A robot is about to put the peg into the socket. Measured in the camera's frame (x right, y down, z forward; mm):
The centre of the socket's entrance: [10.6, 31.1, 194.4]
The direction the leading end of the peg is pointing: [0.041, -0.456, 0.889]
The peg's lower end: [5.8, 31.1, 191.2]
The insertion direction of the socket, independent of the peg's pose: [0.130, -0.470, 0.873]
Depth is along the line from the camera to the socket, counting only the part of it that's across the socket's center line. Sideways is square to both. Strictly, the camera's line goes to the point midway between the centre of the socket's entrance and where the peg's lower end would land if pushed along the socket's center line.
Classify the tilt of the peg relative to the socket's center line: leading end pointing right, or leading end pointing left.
left
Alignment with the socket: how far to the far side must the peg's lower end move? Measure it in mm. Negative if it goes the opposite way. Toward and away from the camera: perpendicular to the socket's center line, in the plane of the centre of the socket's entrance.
1
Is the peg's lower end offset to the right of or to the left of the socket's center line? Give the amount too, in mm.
5 mm left
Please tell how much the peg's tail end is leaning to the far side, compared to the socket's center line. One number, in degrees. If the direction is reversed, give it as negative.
-1.7
